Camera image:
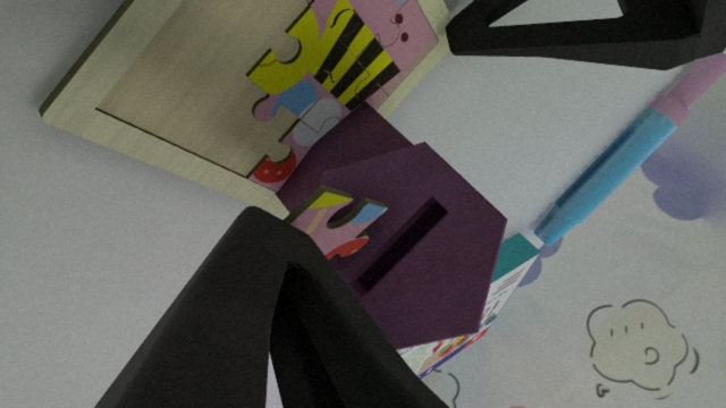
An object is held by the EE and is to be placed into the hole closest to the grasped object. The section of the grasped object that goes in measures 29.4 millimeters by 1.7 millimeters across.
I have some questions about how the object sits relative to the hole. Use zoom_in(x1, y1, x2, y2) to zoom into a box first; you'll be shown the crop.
zoom_in(160, 108, 460, 408)
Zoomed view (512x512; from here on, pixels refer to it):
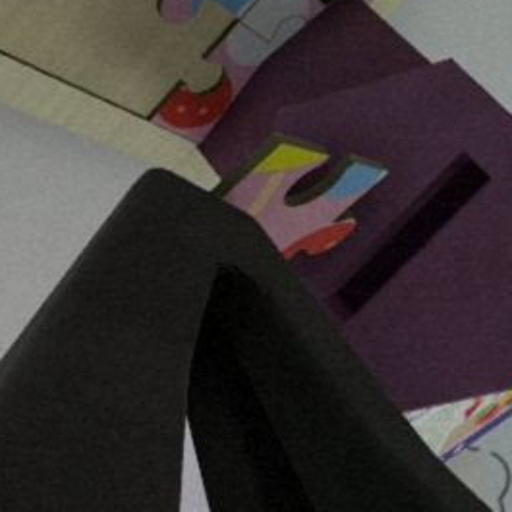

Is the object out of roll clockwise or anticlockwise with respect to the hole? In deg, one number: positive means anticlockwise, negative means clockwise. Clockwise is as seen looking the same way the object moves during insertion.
-7

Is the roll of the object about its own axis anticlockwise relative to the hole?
No

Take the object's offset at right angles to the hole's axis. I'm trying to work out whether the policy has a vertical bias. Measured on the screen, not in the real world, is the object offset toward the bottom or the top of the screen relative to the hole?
Top

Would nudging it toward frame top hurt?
Yes

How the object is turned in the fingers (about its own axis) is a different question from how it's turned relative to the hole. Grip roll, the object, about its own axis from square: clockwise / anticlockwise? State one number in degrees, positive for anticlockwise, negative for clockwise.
-1

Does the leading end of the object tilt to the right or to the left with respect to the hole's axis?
Right

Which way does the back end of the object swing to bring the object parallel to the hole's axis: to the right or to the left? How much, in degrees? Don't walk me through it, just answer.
Right, 13 deg
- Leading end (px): (341, 232)
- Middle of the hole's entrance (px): (401, 239)
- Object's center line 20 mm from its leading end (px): (274, 228)
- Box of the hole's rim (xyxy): [314, 150, 491, 328]
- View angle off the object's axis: 27 deg

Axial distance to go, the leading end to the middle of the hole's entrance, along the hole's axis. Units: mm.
Unclear when looking along the axis: probably 0 to 12 mm. A look from the side would settle it.
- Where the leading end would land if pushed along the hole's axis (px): (346, 233)
